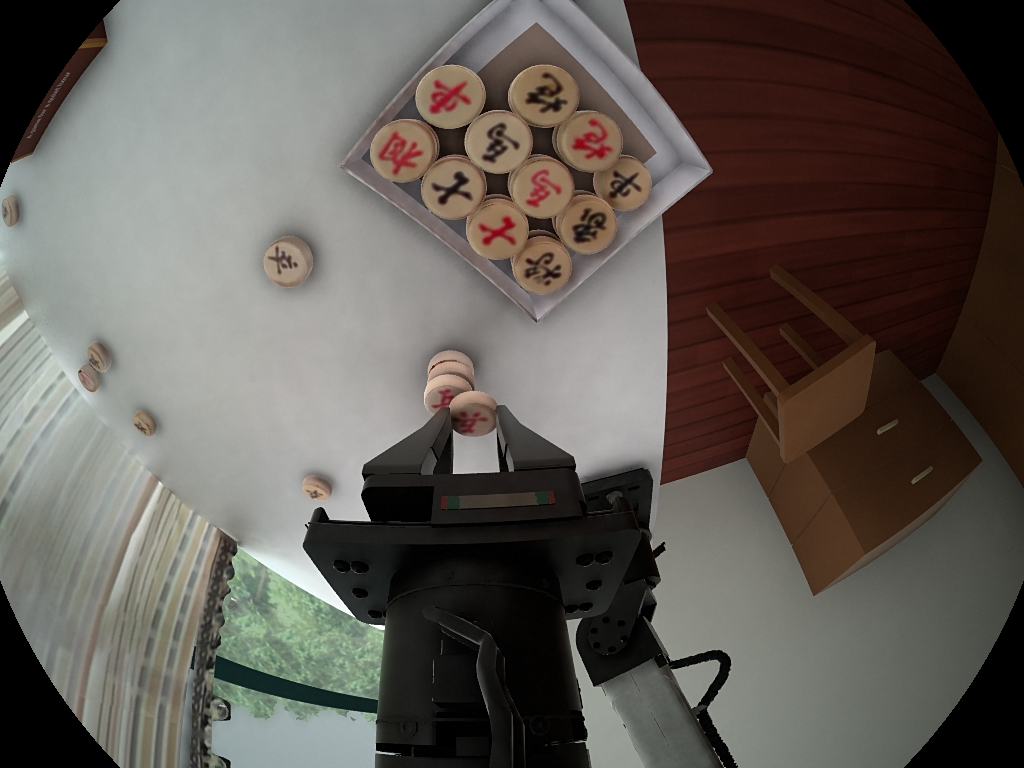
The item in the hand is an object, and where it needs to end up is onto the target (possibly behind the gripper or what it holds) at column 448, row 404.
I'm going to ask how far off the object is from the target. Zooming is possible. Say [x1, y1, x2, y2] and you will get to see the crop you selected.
[390, 320, 570, 500]
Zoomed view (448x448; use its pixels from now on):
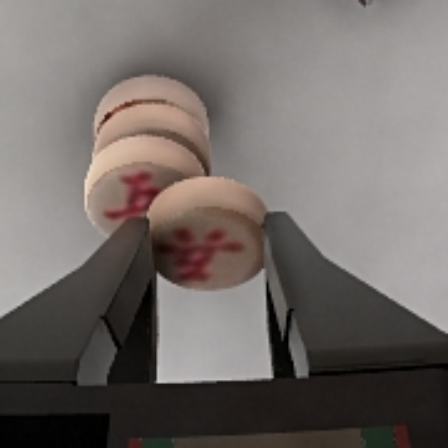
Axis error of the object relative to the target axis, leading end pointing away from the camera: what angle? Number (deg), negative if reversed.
-1
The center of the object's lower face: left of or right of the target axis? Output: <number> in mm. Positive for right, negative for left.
13.5
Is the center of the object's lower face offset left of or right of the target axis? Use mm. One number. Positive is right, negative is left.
13.5
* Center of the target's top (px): (145, 209)
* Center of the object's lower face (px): (208, 218)
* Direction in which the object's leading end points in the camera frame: [-0.08, -0.66, 0.75]
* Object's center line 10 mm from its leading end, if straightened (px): (208, 252)
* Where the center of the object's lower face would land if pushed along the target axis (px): (208, 210)
